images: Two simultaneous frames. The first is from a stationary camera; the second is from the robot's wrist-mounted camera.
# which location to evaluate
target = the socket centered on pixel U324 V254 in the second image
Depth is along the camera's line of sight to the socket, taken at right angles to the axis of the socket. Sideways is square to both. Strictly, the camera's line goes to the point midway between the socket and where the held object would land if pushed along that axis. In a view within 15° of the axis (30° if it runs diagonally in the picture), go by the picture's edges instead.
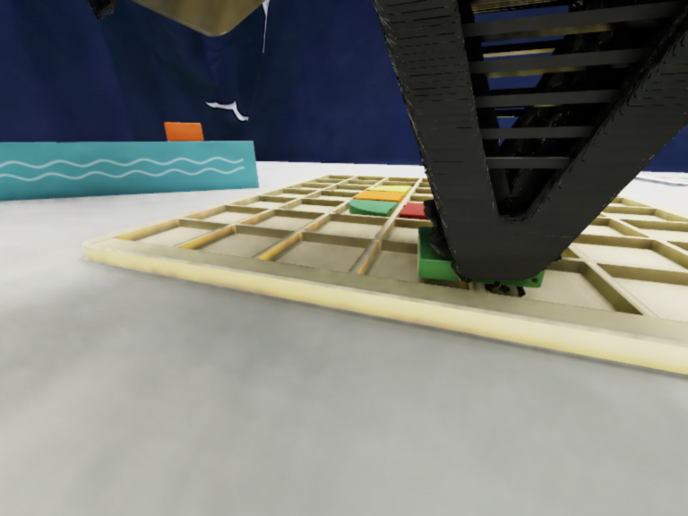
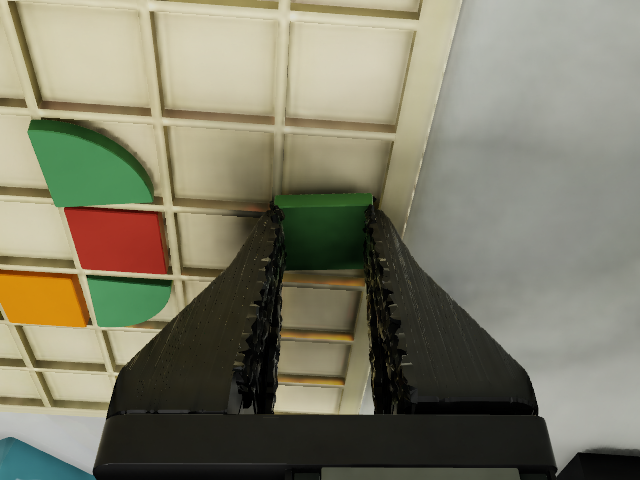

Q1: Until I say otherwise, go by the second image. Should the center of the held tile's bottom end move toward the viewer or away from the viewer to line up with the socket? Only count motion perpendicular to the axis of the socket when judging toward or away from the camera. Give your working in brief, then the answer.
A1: The second image: leading end at (324, 227), socket at (324, 254)
The first image: leading end at (467, 260), socket at (417, 260)
Let g be the gap along the axis, d the offset away from the second image's camera, and s the offset to the right in the second image
s ≈ -0.2 mm
In the second image it looks -7.6 mm out along the axis: 0.74 g + 0.67 d = -7.6
In the first image it looks 12.9 mm across the axis (right is positive): -1.0 d - 0.01 s = 12.9
Solving: g = 1.4 mm, d = -12.9 mm
Answer: away
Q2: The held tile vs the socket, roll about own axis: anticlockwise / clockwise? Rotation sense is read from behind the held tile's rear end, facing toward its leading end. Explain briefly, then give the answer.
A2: Across its leading end, its midline runs from (278, 228) to (371, 226)
Matched to the socket, that would run from (278, 225) to (370, 229)
So it's rolled about 6° anticlockwise
Answer: anticlockwise
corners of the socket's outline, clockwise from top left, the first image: (379, 240), (468, 249), (474, 291), (354, 273)
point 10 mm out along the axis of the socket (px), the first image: (420, 225)
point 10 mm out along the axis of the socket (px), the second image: (324, 280)
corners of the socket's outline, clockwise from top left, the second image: (279, 218), (377, 225), (365, 287), (276, 281)
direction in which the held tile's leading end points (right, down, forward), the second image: [0.00, -0.73, 0.68]
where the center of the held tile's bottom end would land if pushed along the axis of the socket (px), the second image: (324, 223)
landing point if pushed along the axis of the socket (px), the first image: (466, 265)
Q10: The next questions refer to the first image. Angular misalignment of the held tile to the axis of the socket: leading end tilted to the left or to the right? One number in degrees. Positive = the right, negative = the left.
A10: 0
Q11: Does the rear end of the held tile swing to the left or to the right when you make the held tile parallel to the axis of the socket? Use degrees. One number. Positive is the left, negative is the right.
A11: 0
